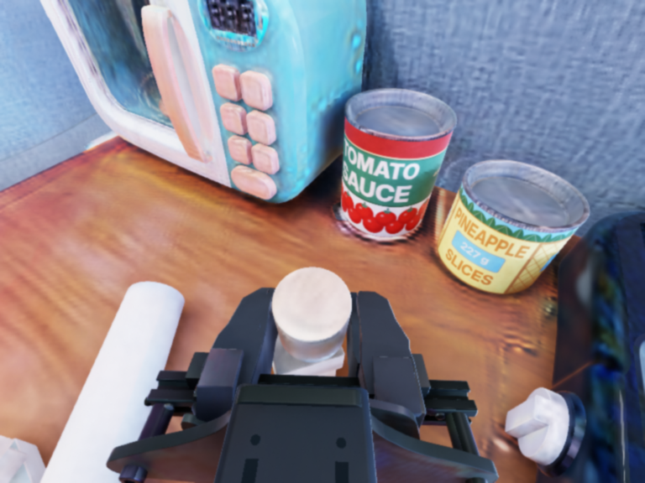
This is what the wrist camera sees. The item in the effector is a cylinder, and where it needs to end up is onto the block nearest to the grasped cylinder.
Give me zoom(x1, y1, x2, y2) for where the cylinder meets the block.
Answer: zoom(220, 240, 420, 440)
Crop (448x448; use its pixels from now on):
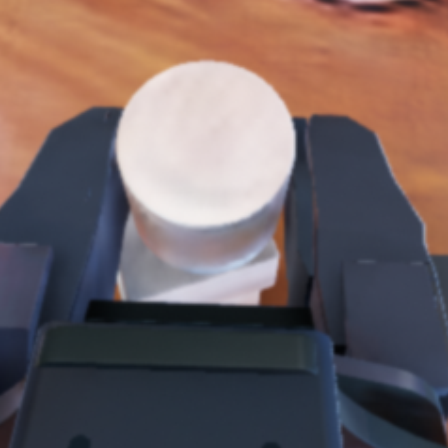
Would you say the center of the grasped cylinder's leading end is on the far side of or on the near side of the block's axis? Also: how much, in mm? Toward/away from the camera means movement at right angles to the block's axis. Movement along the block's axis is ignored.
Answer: Near side, 0.5 mm
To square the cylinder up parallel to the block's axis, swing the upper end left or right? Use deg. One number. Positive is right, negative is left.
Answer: 1
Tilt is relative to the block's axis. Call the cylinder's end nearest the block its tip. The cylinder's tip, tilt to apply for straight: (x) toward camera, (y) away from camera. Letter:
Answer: x
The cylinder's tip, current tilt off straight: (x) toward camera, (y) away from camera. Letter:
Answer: y
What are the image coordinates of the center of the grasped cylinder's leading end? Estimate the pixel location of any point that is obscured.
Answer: [207, 197]
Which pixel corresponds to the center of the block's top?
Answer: [185, 213]
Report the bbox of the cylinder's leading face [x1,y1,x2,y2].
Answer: [131, 129, 281, 274]
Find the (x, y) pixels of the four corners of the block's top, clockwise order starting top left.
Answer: [96, 173], [234, 135], [282, 256], [127, 306]
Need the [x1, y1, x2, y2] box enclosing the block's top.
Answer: [96, 135, 282, 306]
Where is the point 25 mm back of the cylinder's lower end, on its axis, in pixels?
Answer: [206, 148]
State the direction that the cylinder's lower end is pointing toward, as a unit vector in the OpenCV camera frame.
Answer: [-0.02, 0.56, 0.83]
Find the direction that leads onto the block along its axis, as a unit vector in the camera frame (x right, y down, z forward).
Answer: [-0.02, 0.68, 0.73]
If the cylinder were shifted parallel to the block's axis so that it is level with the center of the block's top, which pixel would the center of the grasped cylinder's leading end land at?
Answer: [207, 214]
